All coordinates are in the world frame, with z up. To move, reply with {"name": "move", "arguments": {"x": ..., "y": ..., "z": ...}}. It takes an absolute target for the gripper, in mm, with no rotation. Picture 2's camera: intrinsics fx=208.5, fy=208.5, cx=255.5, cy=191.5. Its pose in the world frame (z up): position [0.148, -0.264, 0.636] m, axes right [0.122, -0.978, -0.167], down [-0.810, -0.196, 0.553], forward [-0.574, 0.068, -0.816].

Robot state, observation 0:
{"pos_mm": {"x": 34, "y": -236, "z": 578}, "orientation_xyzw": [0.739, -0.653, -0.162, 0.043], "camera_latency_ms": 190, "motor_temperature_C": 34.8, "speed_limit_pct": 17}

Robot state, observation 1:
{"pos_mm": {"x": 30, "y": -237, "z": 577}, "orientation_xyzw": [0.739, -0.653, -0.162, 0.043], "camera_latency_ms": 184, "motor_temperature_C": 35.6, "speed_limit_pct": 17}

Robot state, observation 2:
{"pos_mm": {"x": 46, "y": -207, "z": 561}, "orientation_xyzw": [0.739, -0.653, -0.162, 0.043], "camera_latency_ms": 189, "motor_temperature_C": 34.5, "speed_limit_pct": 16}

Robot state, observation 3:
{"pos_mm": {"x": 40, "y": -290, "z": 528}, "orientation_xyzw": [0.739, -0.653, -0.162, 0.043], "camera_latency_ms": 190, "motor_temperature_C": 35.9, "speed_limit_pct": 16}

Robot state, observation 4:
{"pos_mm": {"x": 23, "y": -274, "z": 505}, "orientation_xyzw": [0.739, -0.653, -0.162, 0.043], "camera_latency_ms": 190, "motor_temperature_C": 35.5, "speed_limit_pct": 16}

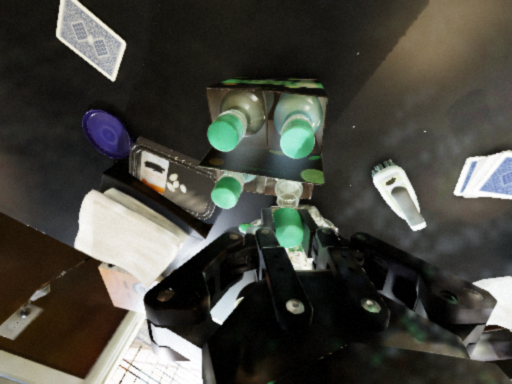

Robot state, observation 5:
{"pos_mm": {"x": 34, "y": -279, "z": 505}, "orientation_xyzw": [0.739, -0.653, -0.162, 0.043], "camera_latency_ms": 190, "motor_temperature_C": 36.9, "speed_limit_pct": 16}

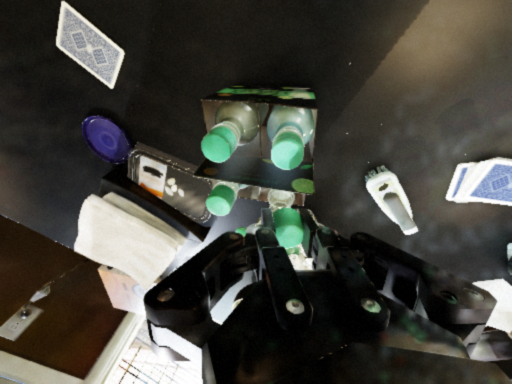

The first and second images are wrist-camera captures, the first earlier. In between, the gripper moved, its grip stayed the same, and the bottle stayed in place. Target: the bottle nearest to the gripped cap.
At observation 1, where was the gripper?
{"x": 30, "y": -237, "z": 577}
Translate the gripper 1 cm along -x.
{"name": "move", "arguments": {"x": 24, "y": -279, "z": 505}}
